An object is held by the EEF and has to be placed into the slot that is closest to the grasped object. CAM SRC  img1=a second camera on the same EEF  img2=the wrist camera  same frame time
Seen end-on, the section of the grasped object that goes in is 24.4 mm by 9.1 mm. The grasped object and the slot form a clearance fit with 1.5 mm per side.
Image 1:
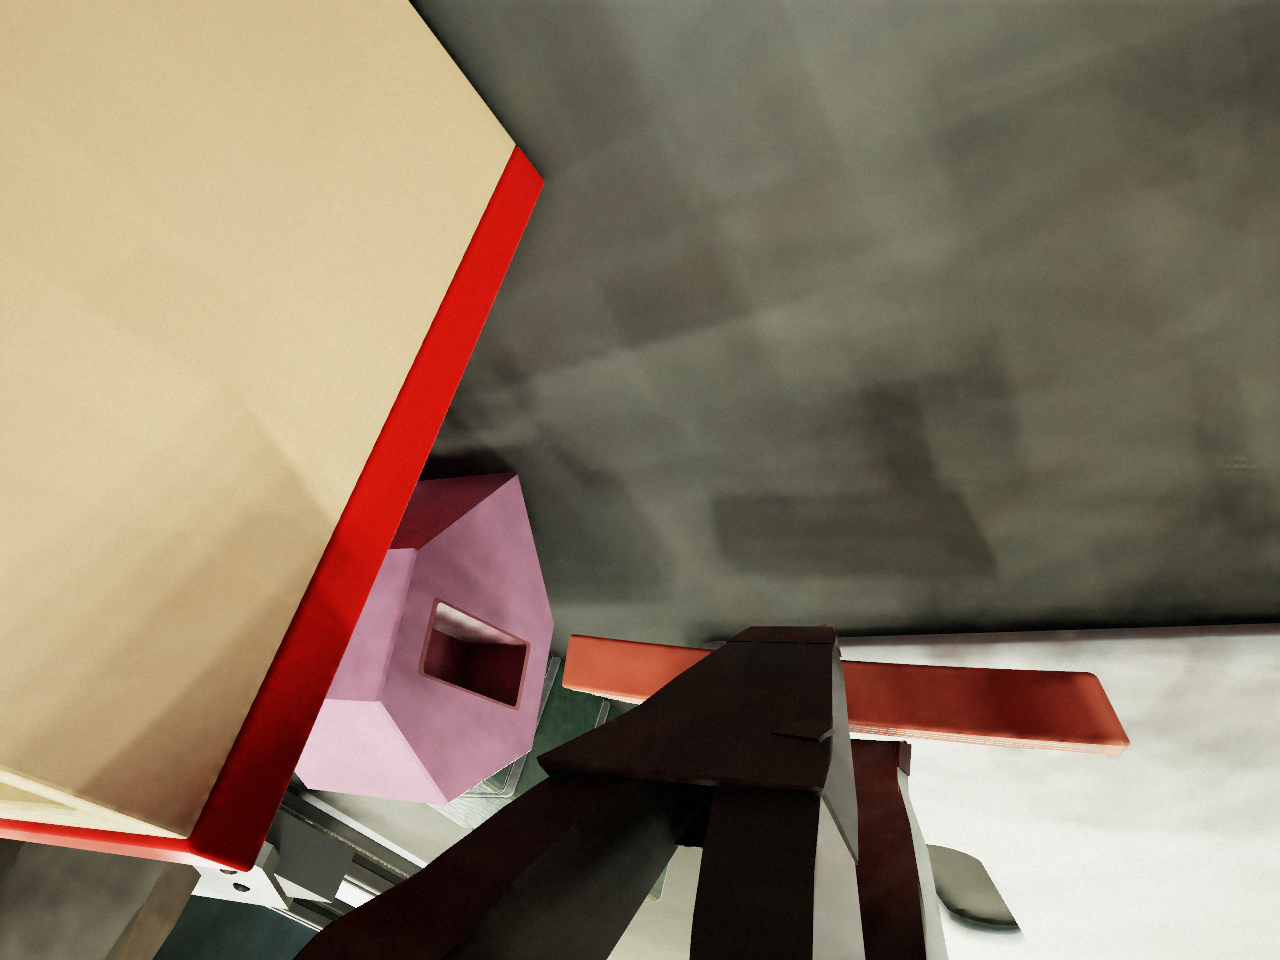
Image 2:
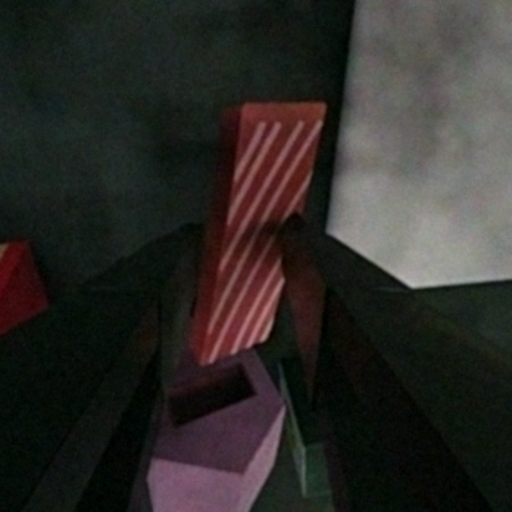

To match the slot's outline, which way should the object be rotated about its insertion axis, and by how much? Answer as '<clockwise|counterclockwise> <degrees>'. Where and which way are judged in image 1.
clockwise 6
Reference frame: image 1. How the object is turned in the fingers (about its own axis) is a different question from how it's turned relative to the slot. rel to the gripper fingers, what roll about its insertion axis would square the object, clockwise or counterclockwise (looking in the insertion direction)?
clockwise
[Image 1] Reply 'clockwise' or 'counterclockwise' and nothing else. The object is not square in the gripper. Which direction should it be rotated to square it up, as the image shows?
clockwise
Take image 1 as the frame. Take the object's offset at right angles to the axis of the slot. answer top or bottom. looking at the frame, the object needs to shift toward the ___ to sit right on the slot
top
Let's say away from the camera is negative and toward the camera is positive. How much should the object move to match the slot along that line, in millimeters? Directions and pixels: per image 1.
+4.4 mm
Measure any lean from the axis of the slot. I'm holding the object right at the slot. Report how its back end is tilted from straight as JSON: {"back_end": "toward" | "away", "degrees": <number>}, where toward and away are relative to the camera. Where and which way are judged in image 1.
{"back_end": "away", "degrees": 2}
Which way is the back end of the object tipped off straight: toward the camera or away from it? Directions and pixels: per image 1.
The back end is tipped away from the camera.
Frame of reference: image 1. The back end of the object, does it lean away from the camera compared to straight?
Yes
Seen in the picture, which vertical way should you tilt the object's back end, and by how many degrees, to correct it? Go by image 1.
Up, 3°
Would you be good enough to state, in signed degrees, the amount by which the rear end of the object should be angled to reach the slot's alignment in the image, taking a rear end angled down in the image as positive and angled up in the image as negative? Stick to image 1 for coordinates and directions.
-3°
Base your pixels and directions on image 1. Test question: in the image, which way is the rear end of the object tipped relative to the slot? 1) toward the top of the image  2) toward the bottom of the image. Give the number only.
2
